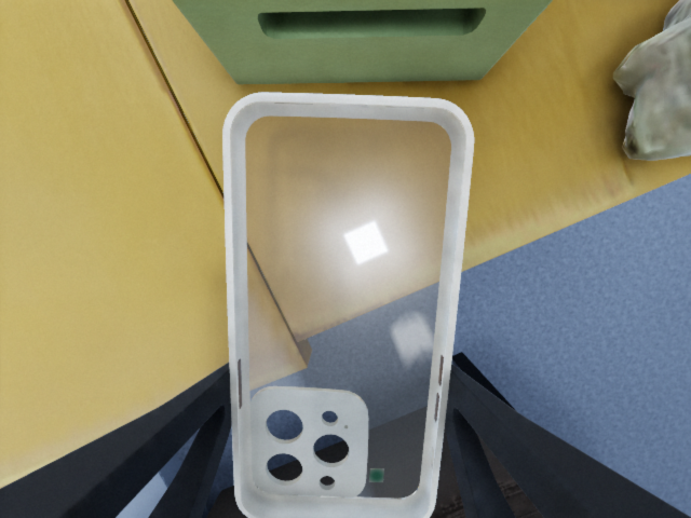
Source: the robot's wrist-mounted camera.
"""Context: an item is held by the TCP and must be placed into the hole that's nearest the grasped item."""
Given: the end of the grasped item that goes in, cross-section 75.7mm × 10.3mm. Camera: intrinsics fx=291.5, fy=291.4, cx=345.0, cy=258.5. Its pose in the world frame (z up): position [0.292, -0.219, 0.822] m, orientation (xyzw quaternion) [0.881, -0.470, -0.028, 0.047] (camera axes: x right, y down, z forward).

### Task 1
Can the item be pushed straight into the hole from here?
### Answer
No. Tilt the item's tail end 3 degrees right and 3 degrees to the near side, pivoting on its leading end. Move the item 7.1 mm right and 22.0 mm to the far side. Then slide it straight in.
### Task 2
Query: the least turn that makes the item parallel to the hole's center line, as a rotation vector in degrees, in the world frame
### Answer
[-2, 3, 3]
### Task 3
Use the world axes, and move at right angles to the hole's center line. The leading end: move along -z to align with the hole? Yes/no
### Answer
yes
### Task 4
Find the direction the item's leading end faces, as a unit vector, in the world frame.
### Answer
[0.85, 0.53, 0.06]
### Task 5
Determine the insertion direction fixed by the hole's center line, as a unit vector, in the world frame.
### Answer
[0.82, 0.57, 0.00]
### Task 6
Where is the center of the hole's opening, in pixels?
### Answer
(370, 24)
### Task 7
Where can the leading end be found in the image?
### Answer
(349, 97)
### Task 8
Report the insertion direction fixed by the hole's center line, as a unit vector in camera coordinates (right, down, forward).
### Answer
[-0.02, -0.99, -0.11]
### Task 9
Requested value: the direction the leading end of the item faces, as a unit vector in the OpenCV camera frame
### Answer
[0.03, -0.98, -0.17]
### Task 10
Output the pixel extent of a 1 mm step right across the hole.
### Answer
2.8
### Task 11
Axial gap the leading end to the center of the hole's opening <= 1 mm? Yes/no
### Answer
no
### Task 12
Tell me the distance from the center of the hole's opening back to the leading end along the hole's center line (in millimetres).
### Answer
33.9 mm
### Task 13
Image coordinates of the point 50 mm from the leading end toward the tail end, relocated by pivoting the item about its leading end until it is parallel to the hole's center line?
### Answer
(351, 262)
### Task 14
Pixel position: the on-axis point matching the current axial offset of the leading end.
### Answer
(370, 122)
